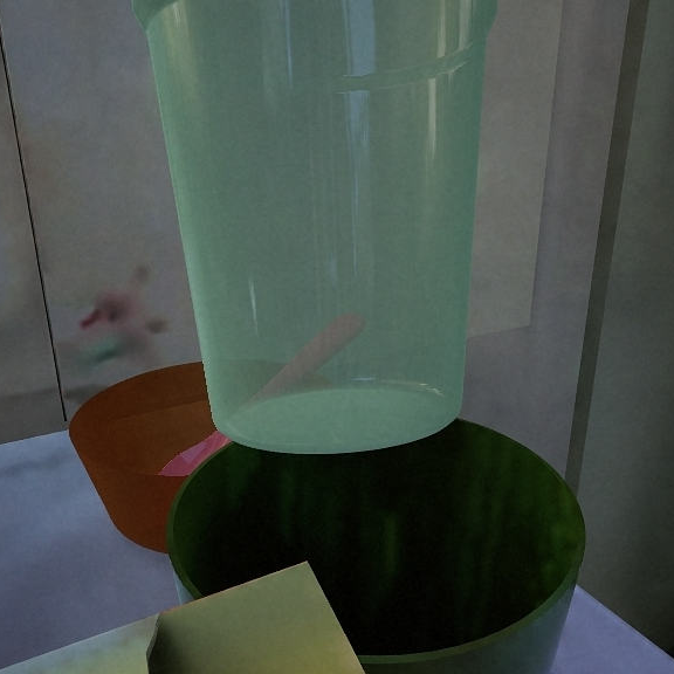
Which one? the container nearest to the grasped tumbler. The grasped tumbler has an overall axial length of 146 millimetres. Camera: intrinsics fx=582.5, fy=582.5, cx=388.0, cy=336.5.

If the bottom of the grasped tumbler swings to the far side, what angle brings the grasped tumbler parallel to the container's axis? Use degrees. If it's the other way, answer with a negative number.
10
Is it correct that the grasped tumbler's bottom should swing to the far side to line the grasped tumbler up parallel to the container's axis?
yes
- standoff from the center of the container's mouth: 8 mm
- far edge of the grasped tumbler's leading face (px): (343, 387)
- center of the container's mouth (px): (377, 494)
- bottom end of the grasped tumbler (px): (339, 415)
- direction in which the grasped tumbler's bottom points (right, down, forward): [0.03, 0.99, 0.15]
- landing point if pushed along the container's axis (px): (339, 447)
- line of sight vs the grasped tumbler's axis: 74 deg
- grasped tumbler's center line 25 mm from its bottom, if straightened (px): (339, 305)
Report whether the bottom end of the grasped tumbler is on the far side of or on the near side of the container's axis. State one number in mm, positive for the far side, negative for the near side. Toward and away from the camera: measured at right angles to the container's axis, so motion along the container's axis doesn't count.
18
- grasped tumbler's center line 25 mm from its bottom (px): (334, 301)
